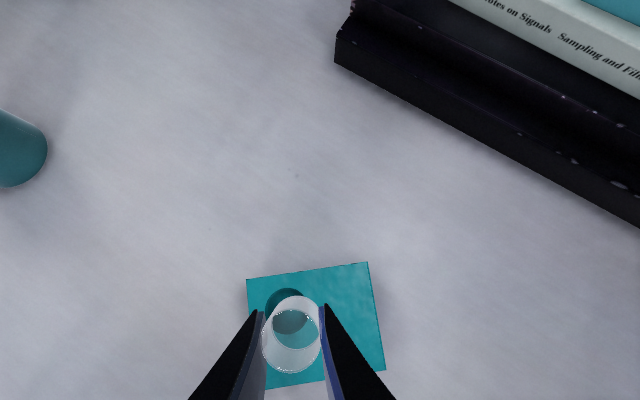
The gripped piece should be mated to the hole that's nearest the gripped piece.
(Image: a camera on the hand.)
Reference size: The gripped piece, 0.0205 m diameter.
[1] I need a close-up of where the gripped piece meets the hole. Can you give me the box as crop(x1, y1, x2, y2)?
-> crop(210, 240, 350, 380)
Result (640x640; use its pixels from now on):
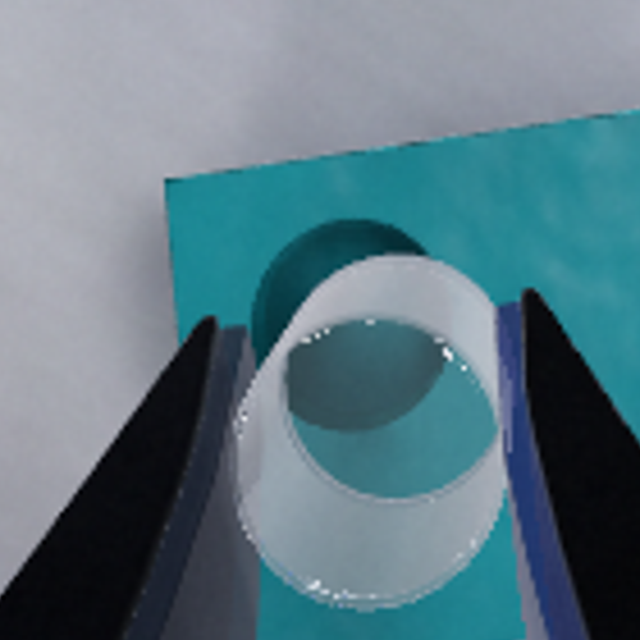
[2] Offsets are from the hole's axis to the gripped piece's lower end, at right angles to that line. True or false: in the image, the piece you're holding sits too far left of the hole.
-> False
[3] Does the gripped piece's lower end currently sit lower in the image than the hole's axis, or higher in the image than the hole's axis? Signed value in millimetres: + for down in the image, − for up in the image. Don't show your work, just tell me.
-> 0.5
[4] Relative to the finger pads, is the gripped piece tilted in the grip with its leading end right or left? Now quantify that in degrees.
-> 0 degrees
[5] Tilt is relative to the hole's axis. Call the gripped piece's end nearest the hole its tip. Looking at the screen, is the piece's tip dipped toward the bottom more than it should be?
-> No
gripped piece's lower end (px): [397, 378]
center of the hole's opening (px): [351, 323]
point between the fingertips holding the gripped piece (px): [380, 357]
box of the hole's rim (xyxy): [250, 219, 452, 431]
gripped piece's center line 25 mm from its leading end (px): [368, 460]
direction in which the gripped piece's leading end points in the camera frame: [0.00, 0.17, 0.99]
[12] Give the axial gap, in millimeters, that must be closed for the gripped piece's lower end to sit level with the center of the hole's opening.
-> Can't tell exactly when looking along the axis: probably 24 to 41 mm. A side view would help.
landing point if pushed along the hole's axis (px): [414, 328]
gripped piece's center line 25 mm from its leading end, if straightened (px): [374, 442]
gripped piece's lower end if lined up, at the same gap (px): [318, 372]
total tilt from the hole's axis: 3 degrees
